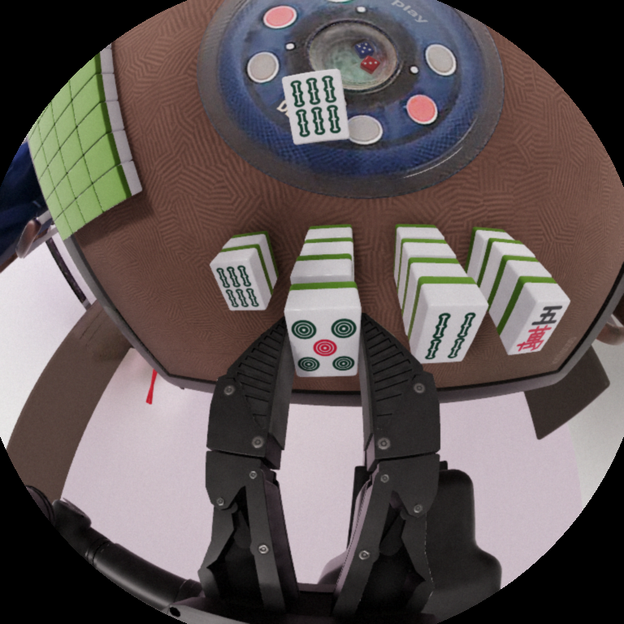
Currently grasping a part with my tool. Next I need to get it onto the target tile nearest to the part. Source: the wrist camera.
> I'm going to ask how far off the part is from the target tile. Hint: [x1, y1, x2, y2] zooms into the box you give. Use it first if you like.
[230, 230, 390, 390]
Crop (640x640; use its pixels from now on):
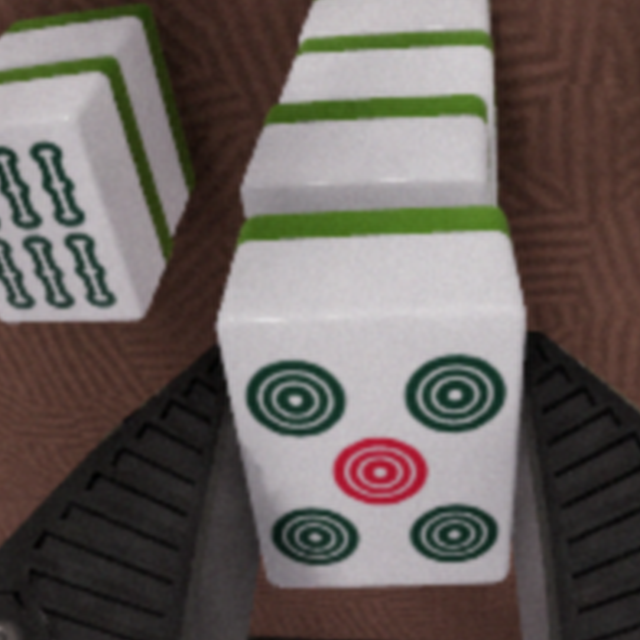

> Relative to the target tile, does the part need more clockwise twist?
No.

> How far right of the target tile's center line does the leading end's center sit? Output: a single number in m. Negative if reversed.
0.002

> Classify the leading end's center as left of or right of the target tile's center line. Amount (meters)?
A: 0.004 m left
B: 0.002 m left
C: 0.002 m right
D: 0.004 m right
C

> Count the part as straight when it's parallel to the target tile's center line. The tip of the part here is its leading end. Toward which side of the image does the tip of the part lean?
Left

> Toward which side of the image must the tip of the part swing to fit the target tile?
Right

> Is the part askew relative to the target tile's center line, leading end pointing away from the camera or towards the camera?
Away

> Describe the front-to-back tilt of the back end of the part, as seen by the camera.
Leaning toward the camera
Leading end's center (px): [382, 352]
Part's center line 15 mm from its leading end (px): [380, 419]
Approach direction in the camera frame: [0.14, -0.68, 0.72]
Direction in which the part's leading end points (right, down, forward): [0.06, -0.59, 0.81]
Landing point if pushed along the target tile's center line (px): [387, 312]
